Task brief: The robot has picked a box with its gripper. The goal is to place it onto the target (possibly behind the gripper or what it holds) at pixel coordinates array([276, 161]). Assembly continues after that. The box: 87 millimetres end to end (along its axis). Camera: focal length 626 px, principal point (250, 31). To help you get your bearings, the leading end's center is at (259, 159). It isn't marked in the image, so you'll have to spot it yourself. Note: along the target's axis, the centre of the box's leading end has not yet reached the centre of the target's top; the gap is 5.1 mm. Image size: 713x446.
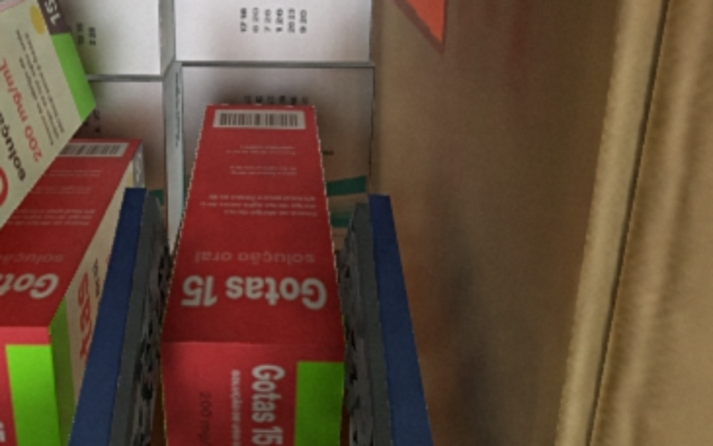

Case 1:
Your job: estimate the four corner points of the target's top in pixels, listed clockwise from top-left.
(179, 64), (376, 66), (367, 252), (184, 249)
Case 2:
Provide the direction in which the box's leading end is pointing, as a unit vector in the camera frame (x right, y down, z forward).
[0.03, -0.37, 0.93]
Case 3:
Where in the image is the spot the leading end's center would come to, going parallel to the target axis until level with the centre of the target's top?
(259, 152)
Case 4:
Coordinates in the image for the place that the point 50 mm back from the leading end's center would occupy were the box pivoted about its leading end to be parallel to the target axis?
(257, 248)
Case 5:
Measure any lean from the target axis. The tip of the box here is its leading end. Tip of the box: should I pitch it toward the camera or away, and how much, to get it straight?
Away, 9°
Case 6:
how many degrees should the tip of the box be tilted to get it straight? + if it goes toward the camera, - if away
-9°
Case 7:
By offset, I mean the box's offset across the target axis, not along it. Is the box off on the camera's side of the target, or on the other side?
the camera's side
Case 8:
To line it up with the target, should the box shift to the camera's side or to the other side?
the other side
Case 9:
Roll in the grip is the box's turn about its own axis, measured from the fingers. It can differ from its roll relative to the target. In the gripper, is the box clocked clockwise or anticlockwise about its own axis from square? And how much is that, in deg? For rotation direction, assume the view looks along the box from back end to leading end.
Anticlockwise, 1°
